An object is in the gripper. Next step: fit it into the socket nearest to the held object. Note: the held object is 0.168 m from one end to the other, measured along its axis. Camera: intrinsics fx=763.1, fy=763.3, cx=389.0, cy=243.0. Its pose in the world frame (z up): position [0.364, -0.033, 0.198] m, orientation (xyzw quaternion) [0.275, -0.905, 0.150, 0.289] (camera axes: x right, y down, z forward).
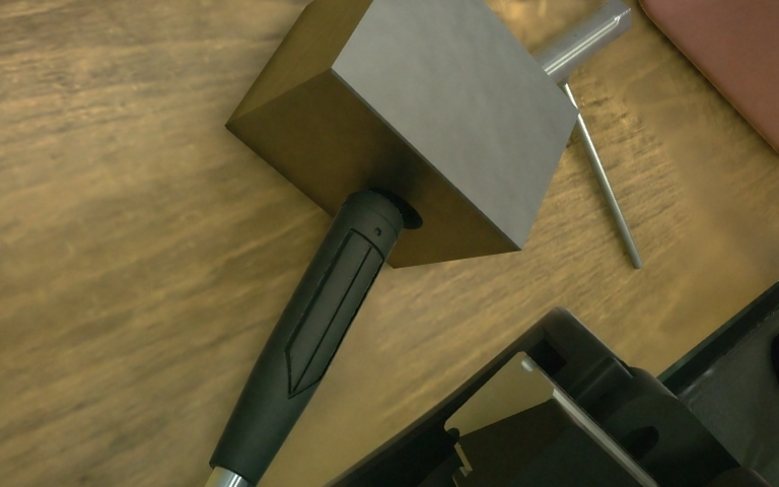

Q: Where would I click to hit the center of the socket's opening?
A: [393, 208]
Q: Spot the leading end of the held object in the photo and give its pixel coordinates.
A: [377, 207]
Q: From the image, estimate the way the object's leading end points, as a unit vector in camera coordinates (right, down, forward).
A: [0.40, -0.76, 0.52]
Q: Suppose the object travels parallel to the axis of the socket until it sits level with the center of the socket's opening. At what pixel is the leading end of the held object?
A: [381, 201]
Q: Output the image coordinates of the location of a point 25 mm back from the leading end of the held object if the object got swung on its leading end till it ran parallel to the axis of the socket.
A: [339, 280]
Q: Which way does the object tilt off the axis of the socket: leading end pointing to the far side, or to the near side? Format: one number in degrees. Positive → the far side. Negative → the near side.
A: +6
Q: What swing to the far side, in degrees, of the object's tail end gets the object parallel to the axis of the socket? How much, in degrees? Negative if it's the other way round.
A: +6
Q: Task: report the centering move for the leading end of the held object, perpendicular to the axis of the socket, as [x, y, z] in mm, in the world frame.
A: [-3.7, 0.0, 1.7]
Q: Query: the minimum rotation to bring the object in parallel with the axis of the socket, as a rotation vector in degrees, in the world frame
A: [-5, 0, 3]
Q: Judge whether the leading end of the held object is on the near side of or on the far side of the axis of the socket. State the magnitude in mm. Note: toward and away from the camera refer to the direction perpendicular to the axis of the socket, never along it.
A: 0.2 mm to the near side
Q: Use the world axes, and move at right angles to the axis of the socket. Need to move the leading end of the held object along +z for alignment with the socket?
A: Yes
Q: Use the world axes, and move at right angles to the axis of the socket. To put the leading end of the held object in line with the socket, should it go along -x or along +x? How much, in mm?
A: 3.7 mm -x
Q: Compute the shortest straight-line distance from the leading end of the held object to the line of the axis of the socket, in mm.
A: 4.1
